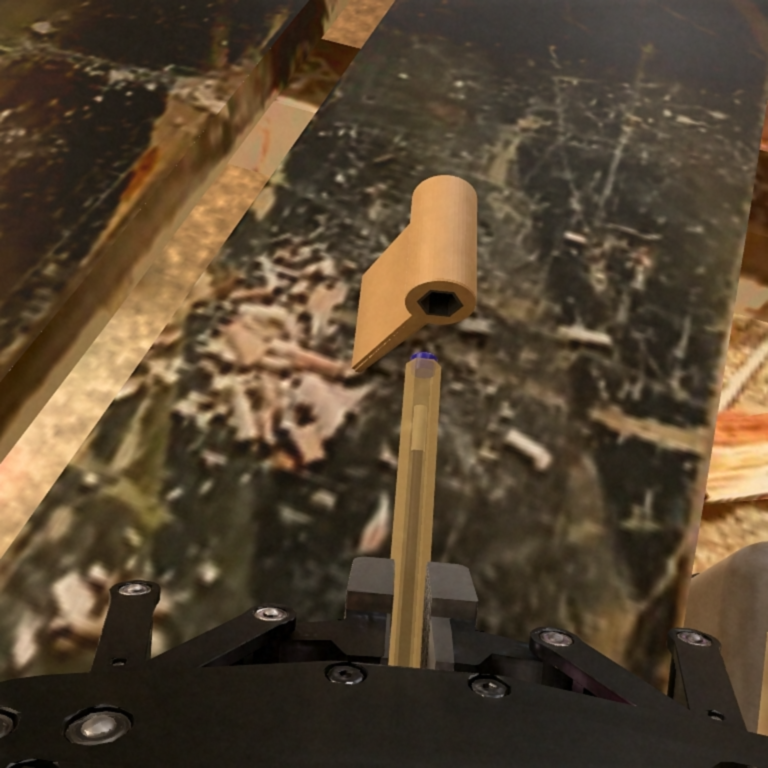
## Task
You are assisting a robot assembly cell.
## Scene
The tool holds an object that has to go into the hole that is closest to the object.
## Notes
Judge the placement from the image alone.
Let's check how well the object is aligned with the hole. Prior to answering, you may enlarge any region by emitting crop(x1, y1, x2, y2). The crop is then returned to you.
crop(240, 180, 580, 520)
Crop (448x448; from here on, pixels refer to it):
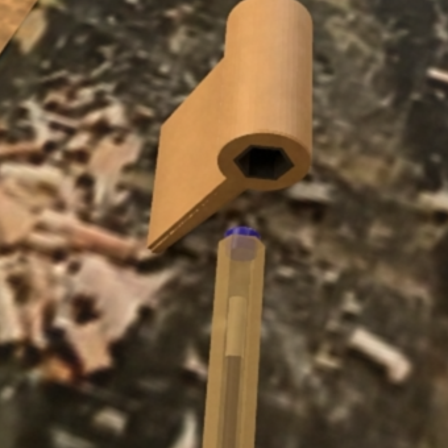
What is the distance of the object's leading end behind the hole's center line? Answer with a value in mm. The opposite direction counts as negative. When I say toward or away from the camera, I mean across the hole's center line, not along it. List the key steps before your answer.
Leading end at (242, 233), hole at (263, 162)
Gap along the axis ≈ 18.5 mm
Pushed straight in, it lands at (247, 147)
Its miss has a component of 15.2 px toward the viewer
Scale that way ≈ 3.45 px/mm
Offset = 15.2 / 3.45 = 4.4 mm
Answer: -4.4
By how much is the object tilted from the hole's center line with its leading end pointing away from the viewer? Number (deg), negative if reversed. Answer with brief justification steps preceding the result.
If it were straight, the object would be seen about 57° from end-on
It's seen about 63° from end-on
Its back end leans 63 - 57 = 6° away from the viewer, so its leading end points toward the viewer
Answer: -6
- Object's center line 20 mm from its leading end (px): (235, 345)
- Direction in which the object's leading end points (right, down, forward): [0.09, -0.91, 0.41]
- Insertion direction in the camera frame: [0.08, -0.86, 0.51]
